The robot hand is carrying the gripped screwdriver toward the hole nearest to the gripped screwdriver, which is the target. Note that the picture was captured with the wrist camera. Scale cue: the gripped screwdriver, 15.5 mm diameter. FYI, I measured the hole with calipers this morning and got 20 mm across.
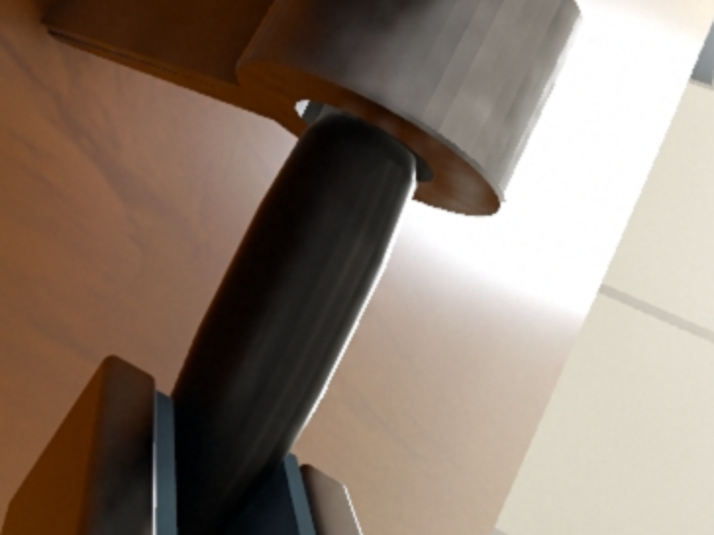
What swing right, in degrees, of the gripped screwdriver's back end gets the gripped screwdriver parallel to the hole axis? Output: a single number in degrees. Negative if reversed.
-2
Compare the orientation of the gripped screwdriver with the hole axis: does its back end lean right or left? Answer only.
Right
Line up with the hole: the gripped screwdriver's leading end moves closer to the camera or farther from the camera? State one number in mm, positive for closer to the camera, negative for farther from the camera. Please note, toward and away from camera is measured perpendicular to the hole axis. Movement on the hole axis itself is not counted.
-13.7
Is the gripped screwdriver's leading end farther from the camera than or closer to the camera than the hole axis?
Closer
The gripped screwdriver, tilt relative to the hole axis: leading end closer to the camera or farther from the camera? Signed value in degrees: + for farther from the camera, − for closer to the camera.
-1
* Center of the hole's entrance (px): (363, 142)
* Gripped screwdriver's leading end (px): (373, 129)
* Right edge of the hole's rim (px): (433, 180)
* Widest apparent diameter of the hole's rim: 155 px
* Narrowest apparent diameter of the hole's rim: 37 px
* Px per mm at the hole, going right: 7.8
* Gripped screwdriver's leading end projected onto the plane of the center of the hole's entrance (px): (379, 118)
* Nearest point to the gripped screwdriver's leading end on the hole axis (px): (358, 152)
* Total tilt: 2°
